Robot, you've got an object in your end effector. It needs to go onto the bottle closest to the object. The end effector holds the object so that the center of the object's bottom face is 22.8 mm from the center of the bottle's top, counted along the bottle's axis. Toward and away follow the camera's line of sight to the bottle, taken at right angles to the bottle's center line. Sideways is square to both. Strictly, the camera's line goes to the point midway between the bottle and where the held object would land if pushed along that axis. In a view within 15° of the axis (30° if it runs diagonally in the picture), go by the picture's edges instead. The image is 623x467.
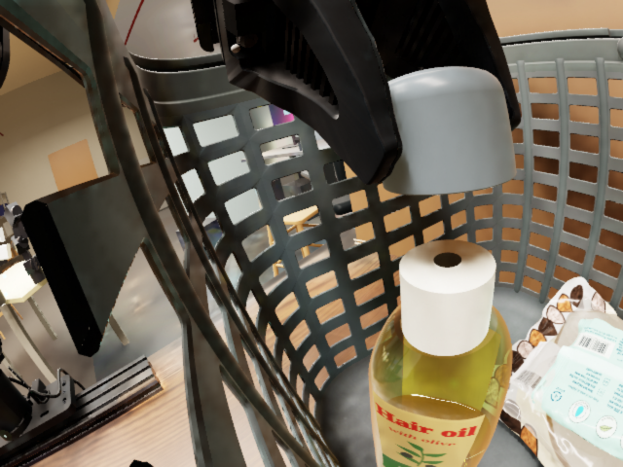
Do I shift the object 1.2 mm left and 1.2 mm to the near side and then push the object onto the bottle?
No. Swing the object's top 3 degrees right and 3 degrees to the near side, pivoting on its bottom. Then make that move, and push it straight on.
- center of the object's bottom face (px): (449, 176)
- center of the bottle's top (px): (447, 259)
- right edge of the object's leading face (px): (514, 170)
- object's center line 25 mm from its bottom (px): (430, 75)
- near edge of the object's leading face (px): (451, 194)
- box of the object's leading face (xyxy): [383, 163, 516, 196]
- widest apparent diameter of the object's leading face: 133 px
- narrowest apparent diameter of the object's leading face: 29 px
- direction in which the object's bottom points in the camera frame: [0.24, 0.92, 0.31]
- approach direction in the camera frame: [0.22, 0.90, 0.38]
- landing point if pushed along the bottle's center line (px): (452, 257)
